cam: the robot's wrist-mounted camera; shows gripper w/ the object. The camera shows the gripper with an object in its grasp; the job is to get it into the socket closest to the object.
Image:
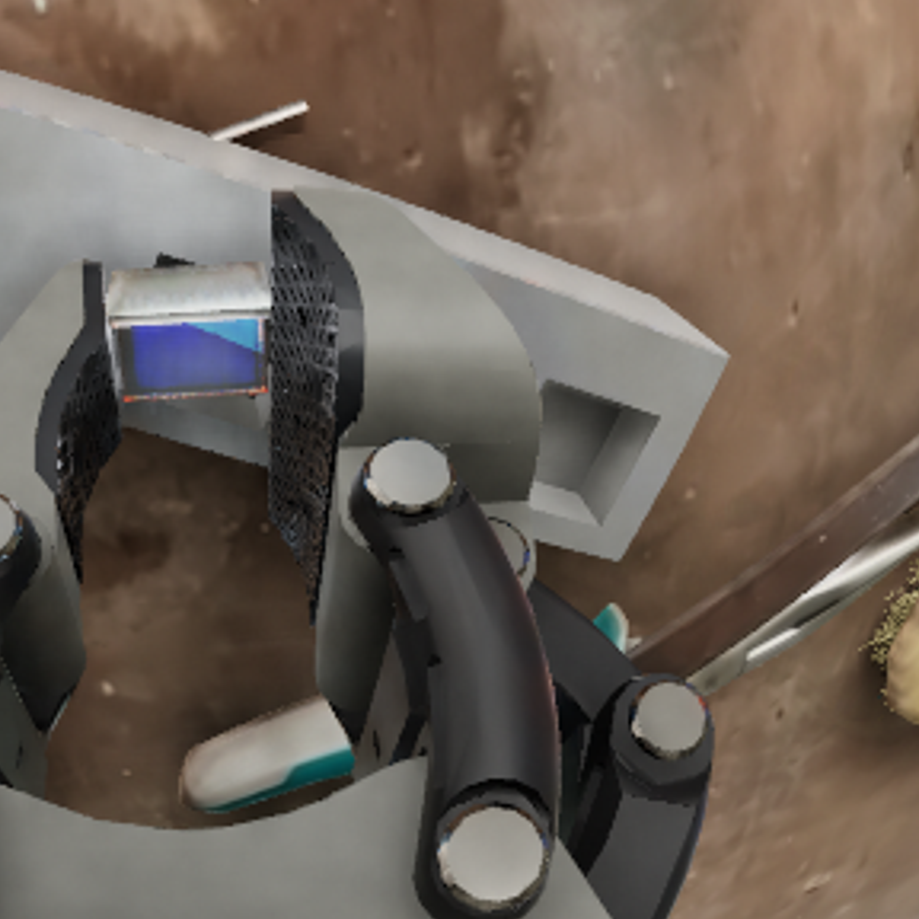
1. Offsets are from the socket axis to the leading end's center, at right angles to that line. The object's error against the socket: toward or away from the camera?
Toward

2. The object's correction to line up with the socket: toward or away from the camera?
Away

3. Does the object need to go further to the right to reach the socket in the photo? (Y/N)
Y

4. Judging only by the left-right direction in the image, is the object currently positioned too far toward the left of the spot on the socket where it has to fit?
Yes

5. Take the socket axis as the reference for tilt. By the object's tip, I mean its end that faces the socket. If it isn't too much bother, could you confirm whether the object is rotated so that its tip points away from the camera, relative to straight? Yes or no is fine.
Yes

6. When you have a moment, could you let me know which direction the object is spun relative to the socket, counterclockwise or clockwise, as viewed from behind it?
Counterclockwise

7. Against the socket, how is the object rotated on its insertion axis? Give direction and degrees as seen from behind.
Anticlockwise 22°

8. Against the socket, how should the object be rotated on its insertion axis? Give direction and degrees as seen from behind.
Clockwise 22°
